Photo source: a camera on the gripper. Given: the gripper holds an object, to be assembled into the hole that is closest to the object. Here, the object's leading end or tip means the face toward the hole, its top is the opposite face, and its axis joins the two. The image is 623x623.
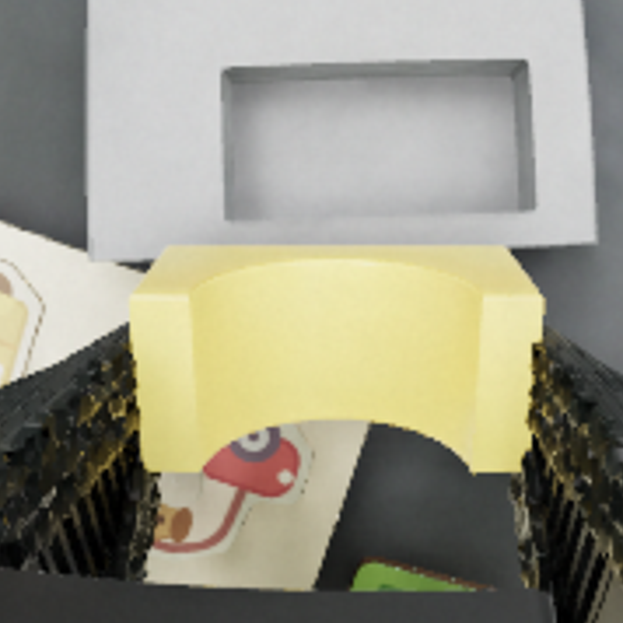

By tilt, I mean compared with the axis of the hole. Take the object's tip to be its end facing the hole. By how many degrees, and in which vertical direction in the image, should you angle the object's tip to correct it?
15° down

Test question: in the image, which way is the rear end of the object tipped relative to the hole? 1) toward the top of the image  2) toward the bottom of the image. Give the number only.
2

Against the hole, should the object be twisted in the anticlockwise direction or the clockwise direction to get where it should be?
anticlockwise

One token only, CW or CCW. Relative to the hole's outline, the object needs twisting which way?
CCW

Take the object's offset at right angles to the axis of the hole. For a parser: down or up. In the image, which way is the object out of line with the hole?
down

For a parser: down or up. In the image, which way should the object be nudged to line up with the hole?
up

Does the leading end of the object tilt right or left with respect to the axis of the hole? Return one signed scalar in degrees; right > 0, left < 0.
0
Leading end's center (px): (336, 324)
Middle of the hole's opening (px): (379, 138)
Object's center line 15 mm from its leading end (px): (336, 357)
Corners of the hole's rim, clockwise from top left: (220, 67), (529, 58), (537, 211), (223, 222)
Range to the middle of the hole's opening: 15.8 cm
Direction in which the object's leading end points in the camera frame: [-0.01, -0.23, 0.97]
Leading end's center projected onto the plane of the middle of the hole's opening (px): (336, 319)
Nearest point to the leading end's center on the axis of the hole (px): (381, 130)
